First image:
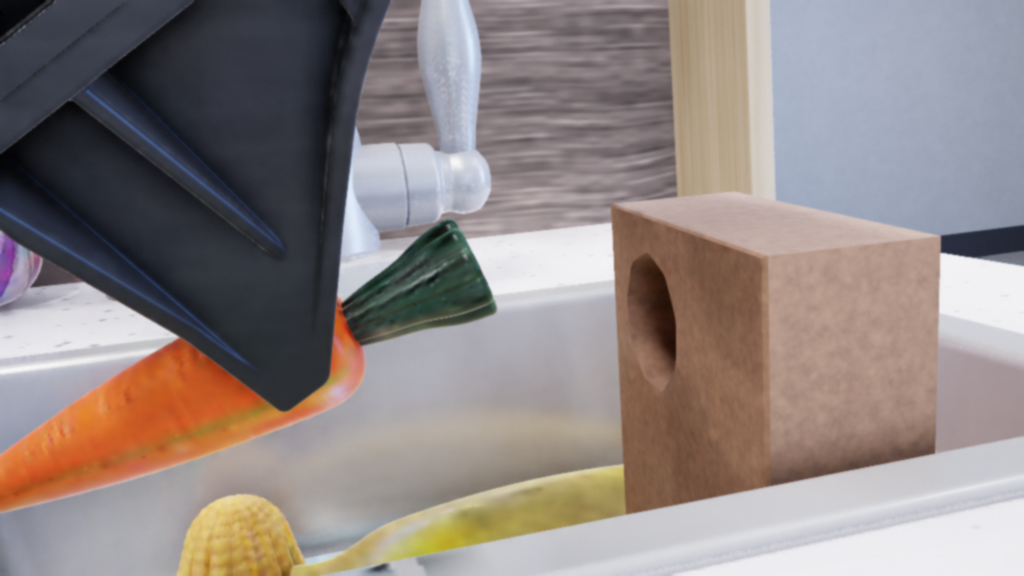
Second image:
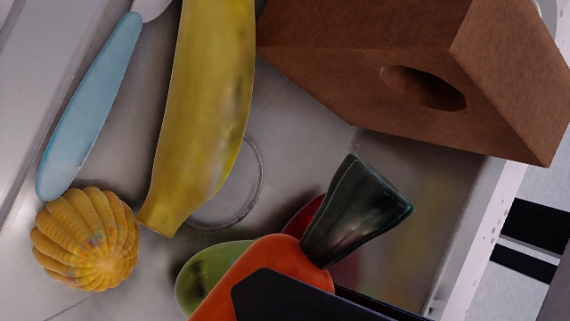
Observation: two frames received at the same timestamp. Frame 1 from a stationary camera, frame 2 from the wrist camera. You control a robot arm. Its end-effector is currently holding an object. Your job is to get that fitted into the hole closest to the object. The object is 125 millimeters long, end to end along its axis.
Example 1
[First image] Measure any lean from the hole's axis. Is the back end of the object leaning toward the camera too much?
No
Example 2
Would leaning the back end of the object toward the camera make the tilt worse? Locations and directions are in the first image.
No
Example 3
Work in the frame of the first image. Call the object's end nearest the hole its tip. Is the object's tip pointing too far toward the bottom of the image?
No
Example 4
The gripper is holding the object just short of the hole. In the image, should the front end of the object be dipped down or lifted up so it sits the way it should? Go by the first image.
down
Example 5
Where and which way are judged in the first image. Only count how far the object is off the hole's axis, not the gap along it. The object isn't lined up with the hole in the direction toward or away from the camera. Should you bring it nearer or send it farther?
Nearer
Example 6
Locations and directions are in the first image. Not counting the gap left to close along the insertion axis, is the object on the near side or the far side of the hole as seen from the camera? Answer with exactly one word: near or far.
far
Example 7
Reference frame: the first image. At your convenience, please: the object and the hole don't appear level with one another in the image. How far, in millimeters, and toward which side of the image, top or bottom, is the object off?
Toward the top, 16.9 mm
